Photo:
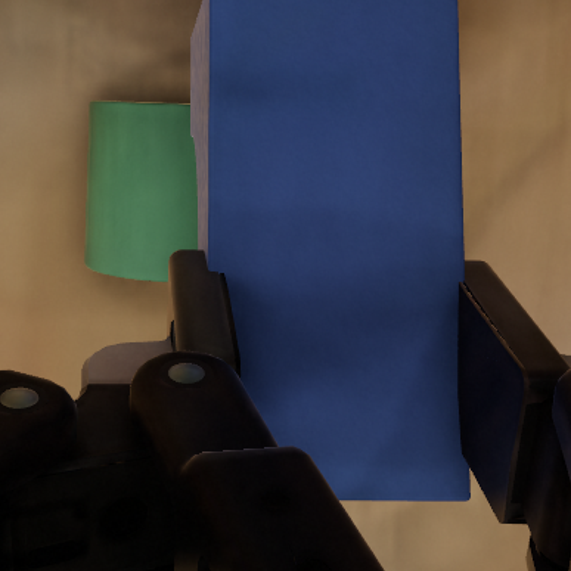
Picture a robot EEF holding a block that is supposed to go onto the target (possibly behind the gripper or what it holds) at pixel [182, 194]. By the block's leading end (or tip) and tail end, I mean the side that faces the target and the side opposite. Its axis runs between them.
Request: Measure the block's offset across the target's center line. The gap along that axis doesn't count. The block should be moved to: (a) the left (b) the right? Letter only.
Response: a

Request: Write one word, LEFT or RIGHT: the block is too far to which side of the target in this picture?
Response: RIGHT

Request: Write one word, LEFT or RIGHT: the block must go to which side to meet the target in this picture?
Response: LEFT

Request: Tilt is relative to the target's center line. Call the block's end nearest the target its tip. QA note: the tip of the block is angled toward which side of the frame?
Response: Right

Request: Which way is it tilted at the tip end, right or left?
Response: right

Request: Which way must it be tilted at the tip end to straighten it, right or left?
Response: left

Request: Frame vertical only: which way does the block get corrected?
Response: Toward the top

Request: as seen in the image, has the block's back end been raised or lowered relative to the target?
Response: it's been raised.
